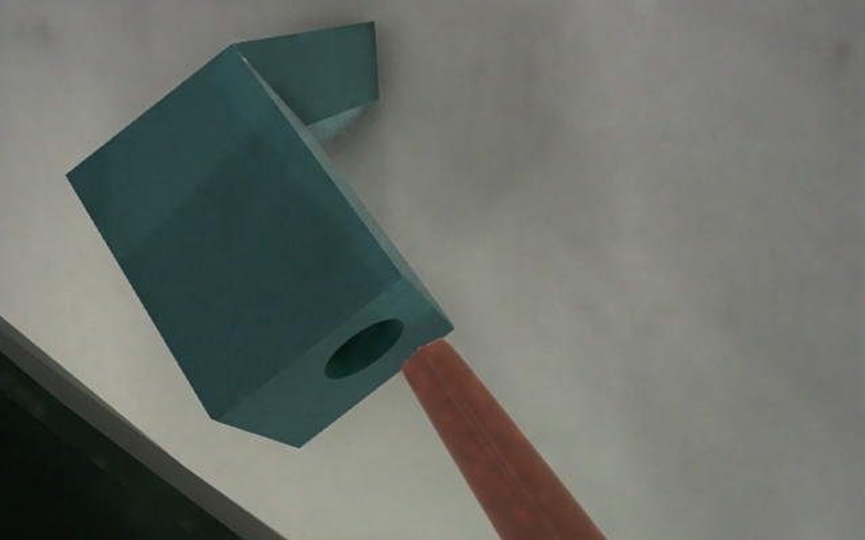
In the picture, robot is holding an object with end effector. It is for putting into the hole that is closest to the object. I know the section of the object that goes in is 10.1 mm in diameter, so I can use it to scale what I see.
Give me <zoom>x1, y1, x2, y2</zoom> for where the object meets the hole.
<zoom>170, 100, 610, 540</zoom>
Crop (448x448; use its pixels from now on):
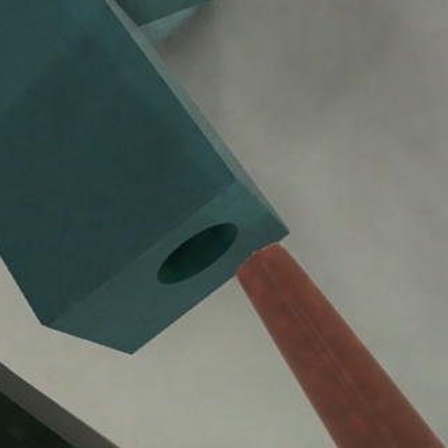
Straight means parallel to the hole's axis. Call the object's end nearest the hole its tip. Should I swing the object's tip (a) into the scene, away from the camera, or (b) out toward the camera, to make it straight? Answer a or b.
a
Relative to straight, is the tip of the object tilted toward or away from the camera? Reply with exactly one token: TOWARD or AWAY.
TOWARD
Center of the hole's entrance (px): [198, 254]
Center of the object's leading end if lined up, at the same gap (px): [228, 298]
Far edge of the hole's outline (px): [208, 266]
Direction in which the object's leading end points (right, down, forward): [-0.56, -0.79, 0.24]
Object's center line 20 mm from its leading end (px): [358, 403]
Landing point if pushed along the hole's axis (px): [220, 205]
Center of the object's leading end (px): [253, 251]
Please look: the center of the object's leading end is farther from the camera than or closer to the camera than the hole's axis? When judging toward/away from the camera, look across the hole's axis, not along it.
Closer
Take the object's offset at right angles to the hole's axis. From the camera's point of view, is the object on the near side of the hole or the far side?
The near side.
